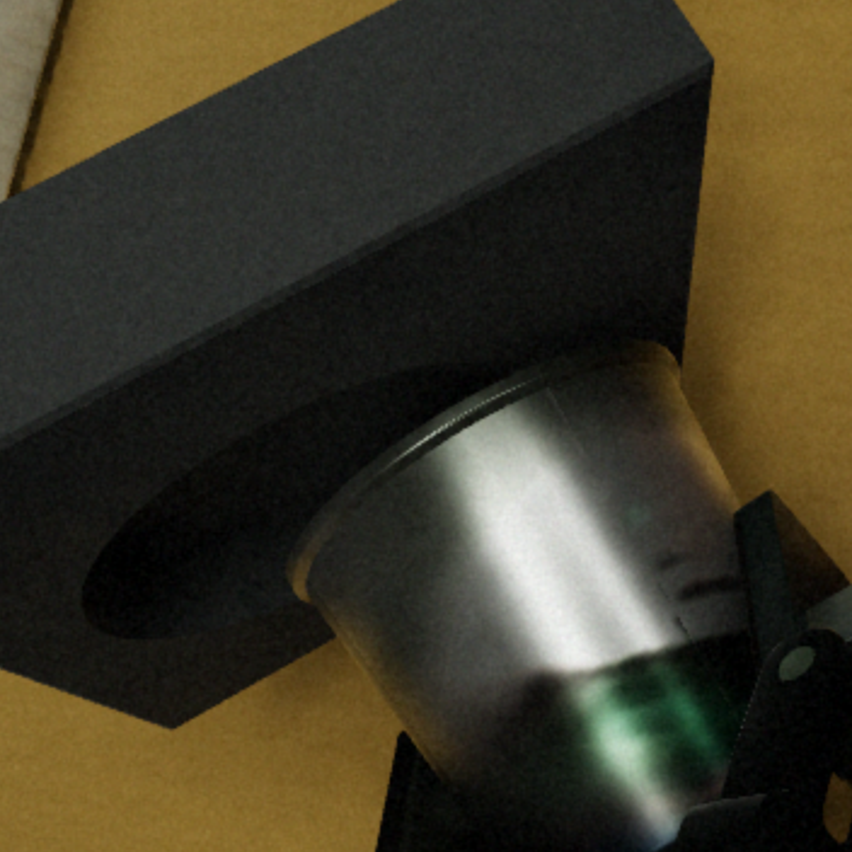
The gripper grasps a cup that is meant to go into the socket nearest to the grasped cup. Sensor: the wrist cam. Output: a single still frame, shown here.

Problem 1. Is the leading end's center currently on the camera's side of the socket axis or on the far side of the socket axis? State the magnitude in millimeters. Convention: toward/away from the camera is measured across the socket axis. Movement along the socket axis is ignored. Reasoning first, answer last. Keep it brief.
Leading end at [487, 476], socket at [319, 510]
Gap along the axis ≈ 3.0 mm
Pushed straight in, it lands at [477, 460]
Its miss has a component of 33.3 px away from the camera
Scale that way ≈ 2.27 px/mm
Offset = 33.3 / 2.27 = 14.7 mm
Final answer: Far side, 14.7 mm
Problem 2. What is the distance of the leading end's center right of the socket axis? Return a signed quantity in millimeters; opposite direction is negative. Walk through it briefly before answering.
Leading end at [487, 476], socket at [319, 510]
Gap along the axis ≈ 3.0 mm
Pushed straight in, it lands at [477, 460]
Its miss has a component of 161.7 px right
Scale that way ≈ 6.75 px/mm
Offset = 161.7 / 6.75 = 24.0 mm
Final answer: 24.0
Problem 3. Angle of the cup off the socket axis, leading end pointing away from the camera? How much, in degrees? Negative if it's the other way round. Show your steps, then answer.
If it were straight, the cup would be seen about 72° from end-on
It's seen about 73° from end-on
Its back end leans 73 - 72 = 1° away from the camera, so its leading end points towards the camera
Final answer: -1
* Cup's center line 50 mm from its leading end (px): [656, 753]
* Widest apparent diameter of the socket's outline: 495 px
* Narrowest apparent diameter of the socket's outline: 174 px
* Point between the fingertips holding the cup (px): [616, 641]
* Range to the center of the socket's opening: 19.6 cm
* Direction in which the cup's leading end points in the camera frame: [-0.52, -0.83, 0.18]
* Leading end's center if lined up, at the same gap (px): [329, 528]
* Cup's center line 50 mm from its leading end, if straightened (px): [653, 755]
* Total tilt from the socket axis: 1°
